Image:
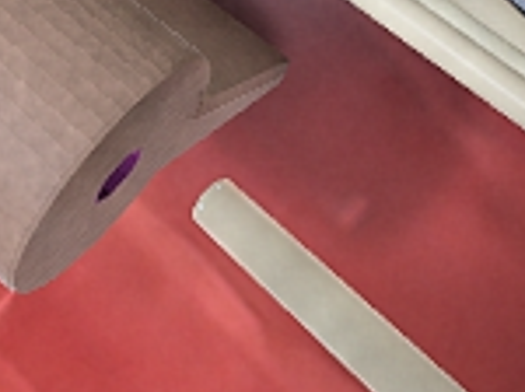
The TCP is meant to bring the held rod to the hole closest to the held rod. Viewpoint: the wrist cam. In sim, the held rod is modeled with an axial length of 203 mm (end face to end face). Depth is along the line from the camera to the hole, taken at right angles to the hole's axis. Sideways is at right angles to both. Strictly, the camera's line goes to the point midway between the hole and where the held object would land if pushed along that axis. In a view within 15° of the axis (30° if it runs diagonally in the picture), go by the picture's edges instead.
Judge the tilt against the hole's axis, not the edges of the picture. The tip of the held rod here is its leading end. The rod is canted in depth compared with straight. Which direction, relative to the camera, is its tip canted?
Away from the camera
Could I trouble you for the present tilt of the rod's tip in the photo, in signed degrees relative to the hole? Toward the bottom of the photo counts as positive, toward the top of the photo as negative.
-3°
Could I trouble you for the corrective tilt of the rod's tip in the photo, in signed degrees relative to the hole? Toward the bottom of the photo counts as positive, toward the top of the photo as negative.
+3°
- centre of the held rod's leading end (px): (211, 199)
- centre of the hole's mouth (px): (118, 176)
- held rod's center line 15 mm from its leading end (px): (334, 314)
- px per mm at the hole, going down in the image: 10.3
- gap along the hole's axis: 9 mm
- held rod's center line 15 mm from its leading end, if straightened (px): (342, 310)
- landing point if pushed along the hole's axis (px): (142, 141)
